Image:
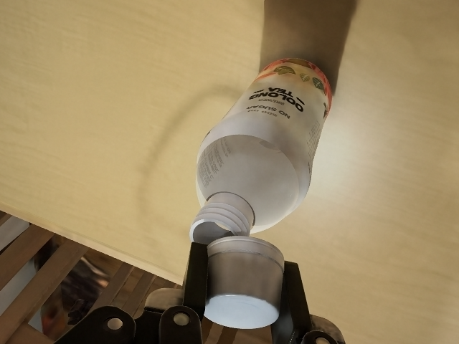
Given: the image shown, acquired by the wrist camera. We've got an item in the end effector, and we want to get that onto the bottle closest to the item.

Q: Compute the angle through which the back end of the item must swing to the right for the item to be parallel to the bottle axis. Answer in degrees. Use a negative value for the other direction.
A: -16
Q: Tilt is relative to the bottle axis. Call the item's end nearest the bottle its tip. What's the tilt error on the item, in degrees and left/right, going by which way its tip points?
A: 16° left
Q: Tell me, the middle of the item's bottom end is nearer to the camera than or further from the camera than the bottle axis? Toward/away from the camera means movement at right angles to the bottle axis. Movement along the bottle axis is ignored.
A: nearer
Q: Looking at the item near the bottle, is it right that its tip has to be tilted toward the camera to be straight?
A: No
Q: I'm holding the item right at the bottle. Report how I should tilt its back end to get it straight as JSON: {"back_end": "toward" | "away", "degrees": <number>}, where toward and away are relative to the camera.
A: {"back_end": "toward", "degrees": 11}
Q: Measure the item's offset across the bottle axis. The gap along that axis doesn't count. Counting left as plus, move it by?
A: 14.2 mm
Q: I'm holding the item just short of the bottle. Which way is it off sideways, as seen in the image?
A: Right.
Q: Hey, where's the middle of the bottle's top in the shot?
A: (214, 241)
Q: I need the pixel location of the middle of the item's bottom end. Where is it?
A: (243, 258)
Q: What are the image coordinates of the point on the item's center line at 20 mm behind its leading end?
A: (239, 305)
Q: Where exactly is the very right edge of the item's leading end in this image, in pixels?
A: (281, 266)
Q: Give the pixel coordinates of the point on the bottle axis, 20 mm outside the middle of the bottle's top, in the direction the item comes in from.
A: (198, 272)
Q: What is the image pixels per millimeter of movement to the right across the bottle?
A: 2.2
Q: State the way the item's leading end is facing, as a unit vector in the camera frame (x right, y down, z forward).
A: [0.10, -0.72, 0.68]
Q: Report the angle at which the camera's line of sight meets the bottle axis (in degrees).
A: 45 degrees
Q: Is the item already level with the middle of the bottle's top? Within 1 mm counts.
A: no
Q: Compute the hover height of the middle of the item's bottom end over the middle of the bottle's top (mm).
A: 12.8 mm
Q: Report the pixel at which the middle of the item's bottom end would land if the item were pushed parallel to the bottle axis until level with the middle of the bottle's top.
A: (251, 238)
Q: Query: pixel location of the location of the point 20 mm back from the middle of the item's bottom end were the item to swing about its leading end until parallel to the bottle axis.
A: (228, 295)
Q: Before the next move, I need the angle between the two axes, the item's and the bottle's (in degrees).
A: 20 degrees
